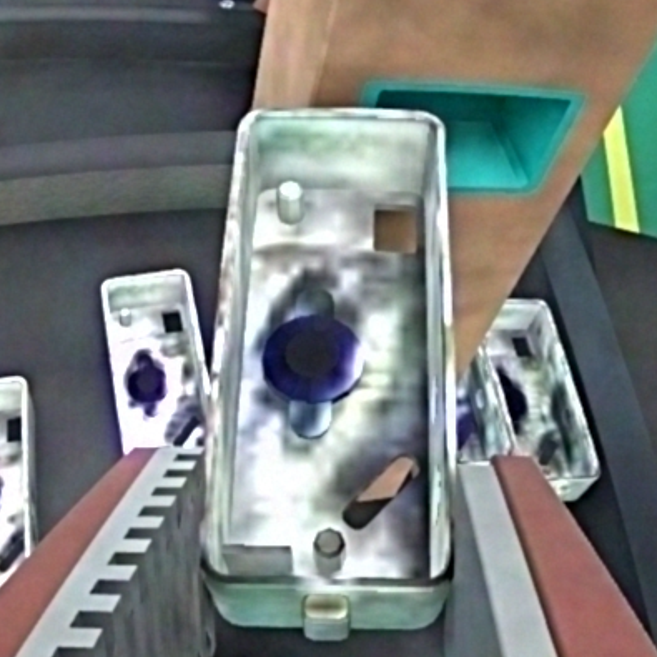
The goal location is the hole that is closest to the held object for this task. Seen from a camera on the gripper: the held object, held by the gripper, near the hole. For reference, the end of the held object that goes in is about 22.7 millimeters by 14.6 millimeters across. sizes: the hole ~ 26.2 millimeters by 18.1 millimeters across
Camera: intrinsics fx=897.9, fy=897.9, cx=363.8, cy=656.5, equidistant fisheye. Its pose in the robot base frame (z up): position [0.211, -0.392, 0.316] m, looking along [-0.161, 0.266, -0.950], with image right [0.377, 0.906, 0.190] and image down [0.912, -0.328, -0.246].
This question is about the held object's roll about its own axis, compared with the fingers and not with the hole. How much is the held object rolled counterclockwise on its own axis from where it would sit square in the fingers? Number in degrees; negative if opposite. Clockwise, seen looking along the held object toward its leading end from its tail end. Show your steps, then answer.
Across its leading end, its midline runs from x=258, y=143 to x=426, y=146
Square in the fingers, that would run from x=258, y=144 to x=427, y=145
So it's rolled about 1° clockwise
So: -1
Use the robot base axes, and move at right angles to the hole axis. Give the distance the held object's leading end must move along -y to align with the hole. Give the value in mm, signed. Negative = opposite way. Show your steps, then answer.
Move right ≈ 13.8 mm, along [0.14, 0.88, 0.46]
Move to the far side ≈ 12.2 mm, along [0.07, 0.45, -0.89]
y: 13.8 × 0.88 + 12.2 × 0.45 = 17.6 mm
So: -17.6
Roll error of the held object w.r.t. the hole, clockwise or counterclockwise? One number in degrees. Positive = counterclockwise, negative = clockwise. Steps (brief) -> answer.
Across its leading end, its midline runs from x=258, y=143 to x=426, y=146
Matched to the hole, that would run from x=258, y=132 to x=424, y=156
So it's rolled about 10° counterclockwise
So: 10
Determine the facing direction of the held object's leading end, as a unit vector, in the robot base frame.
[-0.92, 0.39, 0.05]
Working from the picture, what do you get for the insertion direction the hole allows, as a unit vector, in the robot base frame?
[-0.99, 0.16, 0.00]
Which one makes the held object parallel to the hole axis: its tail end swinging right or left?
Right
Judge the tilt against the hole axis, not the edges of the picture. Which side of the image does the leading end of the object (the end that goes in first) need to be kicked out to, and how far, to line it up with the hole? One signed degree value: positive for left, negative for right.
14°
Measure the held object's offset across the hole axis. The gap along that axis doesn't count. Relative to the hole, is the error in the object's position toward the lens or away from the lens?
Toward the lens
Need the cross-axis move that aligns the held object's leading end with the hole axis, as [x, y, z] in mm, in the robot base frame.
[2.8, 17.6, -4.5]
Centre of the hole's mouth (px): x=460, y=142
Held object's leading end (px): x=342, y=143
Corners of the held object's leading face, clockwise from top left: x=254, y=101, x=432, y=104, x=422, y=184, x=262, y=181
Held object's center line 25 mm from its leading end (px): x=336, y=310
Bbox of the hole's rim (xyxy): [351, 89, 572, 188]
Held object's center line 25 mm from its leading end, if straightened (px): x=394, y=305
